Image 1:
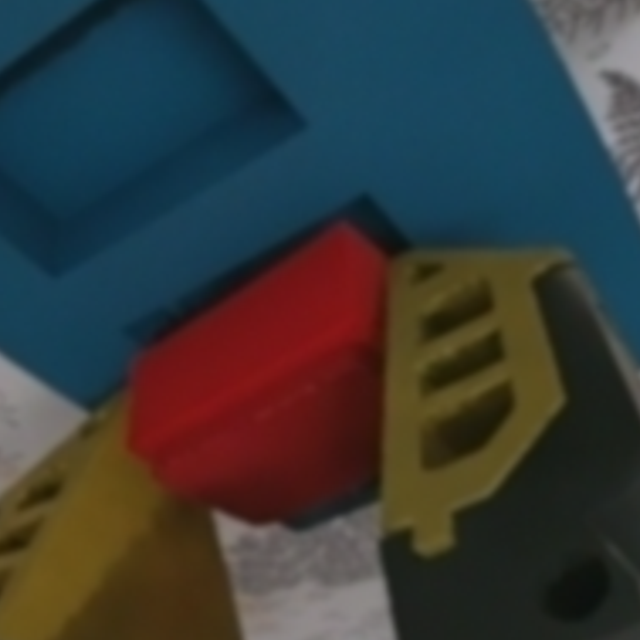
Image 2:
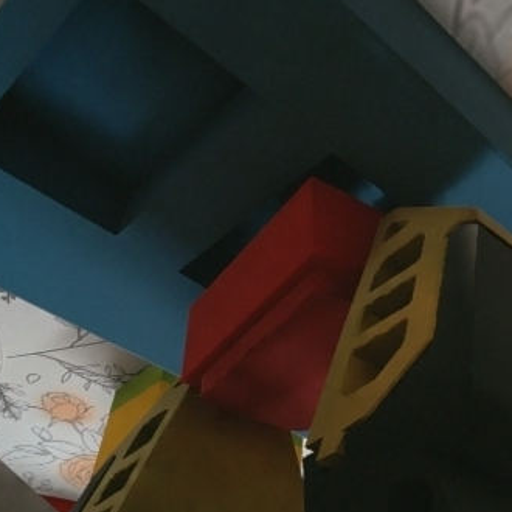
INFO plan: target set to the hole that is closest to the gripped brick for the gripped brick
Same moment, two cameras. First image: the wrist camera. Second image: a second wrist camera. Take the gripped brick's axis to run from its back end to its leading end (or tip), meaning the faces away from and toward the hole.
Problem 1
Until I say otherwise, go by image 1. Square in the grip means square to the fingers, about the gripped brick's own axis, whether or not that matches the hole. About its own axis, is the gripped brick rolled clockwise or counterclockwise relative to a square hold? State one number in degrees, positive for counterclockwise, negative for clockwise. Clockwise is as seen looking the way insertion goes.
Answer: 8
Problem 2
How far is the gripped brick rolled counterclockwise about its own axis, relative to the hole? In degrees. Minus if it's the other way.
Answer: 8
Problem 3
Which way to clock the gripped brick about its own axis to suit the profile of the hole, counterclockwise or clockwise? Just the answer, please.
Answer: clockwise
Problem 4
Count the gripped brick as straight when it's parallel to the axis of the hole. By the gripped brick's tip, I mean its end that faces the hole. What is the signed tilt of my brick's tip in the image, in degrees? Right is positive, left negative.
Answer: 4°
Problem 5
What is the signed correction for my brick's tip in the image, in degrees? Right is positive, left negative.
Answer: -4°
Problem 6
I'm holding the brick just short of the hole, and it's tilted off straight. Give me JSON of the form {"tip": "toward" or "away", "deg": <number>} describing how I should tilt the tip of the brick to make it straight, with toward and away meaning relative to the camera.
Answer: {"tip": "toward", "deg": 2}
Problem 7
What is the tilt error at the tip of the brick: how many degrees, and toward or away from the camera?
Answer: 2° away from the camera
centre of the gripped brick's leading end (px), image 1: (293, 342)
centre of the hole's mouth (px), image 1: (292, 317)
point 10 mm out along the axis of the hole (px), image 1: (299, 362)
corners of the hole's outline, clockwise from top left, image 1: (118, 329), (366, 191), (458, 299), (234, 412)
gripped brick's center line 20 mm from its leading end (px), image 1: (300, 438)
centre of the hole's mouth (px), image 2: (307, 256)
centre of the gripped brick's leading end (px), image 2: (308, 274)
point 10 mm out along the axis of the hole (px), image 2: (305, 291)
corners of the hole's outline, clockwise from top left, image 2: (177, 271), (332, 152), (444, 240), (289, 336)
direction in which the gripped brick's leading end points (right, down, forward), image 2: [-0.07, -0.70, 0.71]
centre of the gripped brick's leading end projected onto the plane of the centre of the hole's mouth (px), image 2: (309, 256)
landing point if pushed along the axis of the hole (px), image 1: (289, 318)
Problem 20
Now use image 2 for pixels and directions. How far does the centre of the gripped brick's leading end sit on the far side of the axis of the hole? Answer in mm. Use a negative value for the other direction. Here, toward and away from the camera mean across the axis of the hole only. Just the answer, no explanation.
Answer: 0
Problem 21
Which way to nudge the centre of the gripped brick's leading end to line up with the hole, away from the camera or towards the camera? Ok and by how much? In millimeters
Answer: 0 mm
